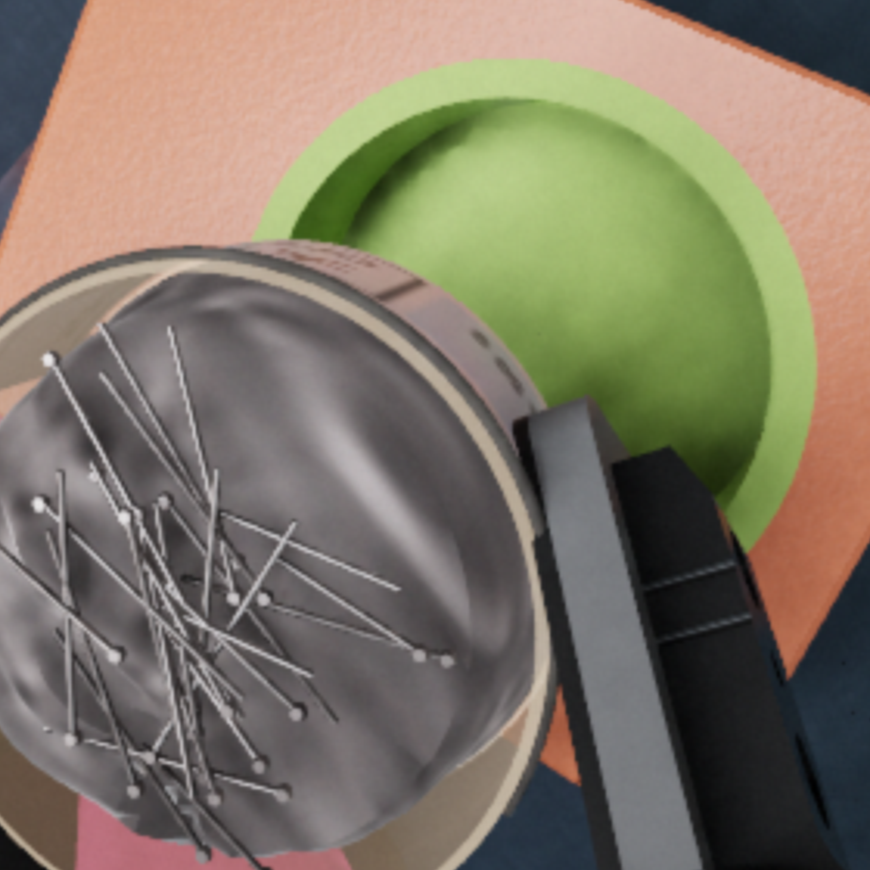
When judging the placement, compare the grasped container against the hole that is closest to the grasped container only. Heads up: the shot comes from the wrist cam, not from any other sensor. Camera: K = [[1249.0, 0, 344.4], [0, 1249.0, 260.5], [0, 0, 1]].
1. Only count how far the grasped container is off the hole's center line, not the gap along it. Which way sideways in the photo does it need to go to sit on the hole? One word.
right
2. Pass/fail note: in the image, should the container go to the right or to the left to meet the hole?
To the right
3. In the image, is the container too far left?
Yes
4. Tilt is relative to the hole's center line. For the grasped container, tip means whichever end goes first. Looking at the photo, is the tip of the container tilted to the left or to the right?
To the left.
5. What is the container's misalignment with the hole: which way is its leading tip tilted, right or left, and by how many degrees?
Left, 6 degrees
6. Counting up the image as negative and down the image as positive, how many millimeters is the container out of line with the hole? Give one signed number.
+13.4 mm
